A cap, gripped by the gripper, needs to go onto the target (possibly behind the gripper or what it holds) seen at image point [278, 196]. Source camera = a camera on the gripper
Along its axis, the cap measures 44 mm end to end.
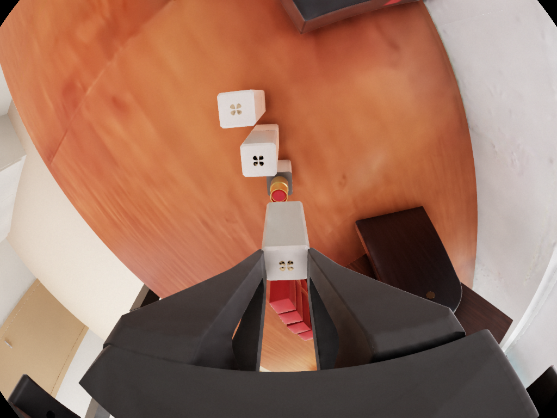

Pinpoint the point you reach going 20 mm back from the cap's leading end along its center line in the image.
(285, 235)
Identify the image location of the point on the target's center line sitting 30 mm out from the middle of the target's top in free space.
(278, 218)
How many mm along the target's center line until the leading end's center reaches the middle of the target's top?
32 mm
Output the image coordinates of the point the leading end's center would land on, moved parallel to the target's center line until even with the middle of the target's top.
(285, 194)
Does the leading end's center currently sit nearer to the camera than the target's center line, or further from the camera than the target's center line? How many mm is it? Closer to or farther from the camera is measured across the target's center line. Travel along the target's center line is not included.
2 mm nearer
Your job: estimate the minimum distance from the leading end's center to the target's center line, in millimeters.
5
